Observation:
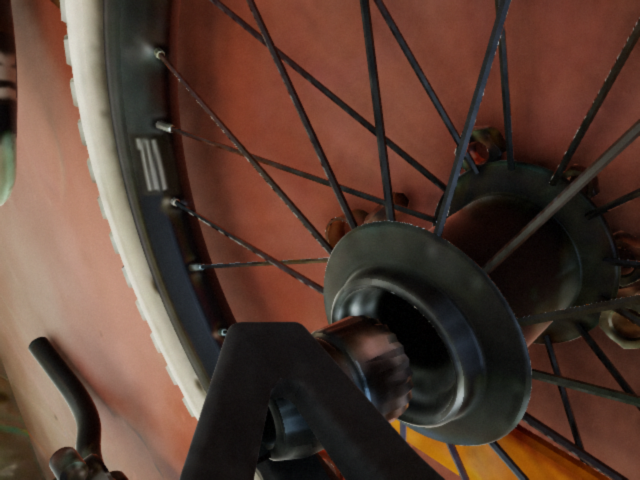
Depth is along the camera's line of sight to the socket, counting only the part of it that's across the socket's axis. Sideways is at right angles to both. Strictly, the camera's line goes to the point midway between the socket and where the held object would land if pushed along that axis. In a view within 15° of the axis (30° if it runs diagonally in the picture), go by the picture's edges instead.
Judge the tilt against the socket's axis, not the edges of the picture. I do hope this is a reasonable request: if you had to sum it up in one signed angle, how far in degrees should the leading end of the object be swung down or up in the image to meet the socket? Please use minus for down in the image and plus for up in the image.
+12°
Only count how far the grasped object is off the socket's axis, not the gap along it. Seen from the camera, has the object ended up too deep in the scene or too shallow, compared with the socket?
Too shallow
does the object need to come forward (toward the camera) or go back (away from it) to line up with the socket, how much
back, 3.3 mm
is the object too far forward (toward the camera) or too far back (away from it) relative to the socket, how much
too far forward, 3.3 mm
